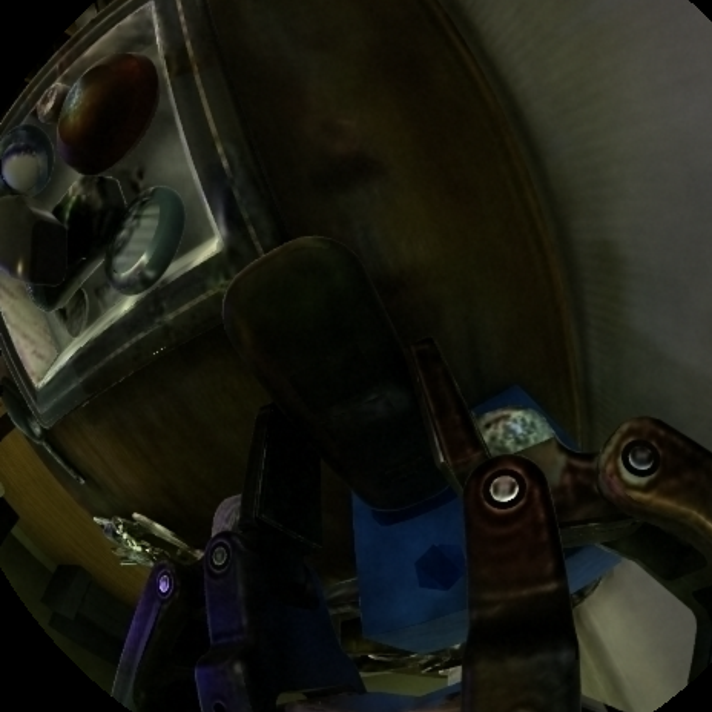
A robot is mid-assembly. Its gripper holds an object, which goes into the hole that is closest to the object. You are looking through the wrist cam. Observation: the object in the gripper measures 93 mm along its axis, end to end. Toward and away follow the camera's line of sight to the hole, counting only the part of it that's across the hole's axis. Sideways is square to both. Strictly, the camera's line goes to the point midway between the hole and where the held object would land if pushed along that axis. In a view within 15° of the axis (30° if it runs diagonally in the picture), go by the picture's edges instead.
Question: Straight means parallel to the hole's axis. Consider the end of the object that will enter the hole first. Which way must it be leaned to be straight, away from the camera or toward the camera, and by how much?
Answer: Toward the camera, 6°
